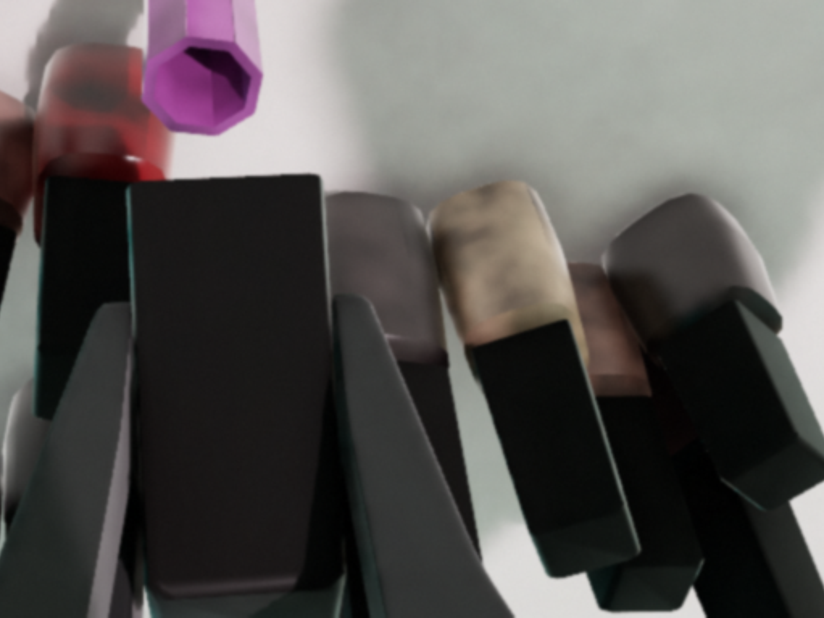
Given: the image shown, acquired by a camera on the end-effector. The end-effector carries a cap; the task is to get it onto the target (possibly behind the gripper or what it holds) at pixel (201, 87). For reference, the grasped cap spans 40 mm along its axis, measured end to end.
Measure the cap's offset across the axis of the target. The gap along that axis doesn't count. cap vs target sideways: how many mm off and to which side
2.0 mm, right
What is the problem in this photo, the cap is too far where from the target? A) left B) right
B
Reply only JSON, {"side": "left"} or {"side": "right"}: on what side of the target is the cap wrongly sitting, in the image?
{"side": "right"}
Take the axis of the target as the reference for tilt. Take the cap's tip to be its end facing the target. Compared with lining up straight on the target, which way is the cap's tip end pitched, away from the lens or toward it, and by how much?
Toward the lens, 15.6°
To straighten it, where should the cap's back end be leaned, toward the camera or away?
It should be leaned toward the camera.
